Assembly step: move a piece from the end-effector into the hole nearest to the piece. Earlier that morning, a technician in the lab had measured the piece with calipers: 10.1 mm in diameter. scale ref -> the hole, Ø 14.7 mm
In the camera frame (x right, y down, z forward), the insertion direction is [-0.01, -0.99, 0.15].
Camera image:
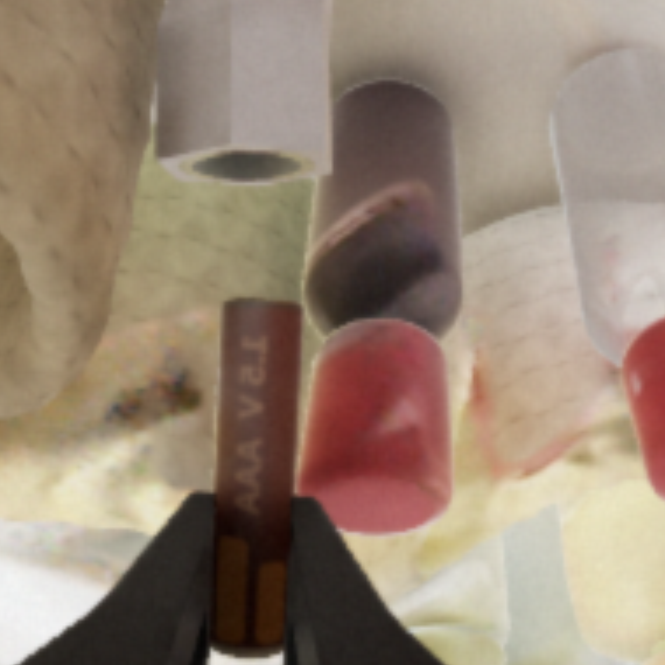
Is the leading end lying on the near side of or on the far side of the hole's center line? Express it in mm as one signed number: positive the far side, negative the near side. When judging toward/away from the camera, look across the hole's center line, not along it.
-6.7

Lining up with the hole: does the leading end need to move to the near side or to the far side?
Far side

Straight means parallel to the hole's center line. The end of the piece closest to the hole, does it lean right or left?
It leans right.

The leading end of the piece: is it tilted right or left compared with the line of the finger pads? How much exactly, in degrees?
0.1° left
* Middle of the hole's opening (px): (246, 167)
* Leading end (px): (262, 301)
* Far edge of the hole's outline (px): (247, 179)
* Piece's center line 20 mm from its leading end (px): (255, 464)
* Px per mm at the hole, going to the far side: 1.7
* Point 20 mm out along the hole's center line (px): (248, 318)
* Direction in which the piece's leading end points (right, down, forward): [0.04, -0.99, 0.13]
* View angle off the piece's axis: 86.3°
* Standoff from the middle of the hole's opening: 18.4 mm
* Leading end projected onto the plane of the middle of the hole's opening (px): (260, 154)
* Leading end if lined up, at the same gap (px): (248, 306)
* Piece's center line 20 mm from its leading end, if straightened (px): (264, 465)
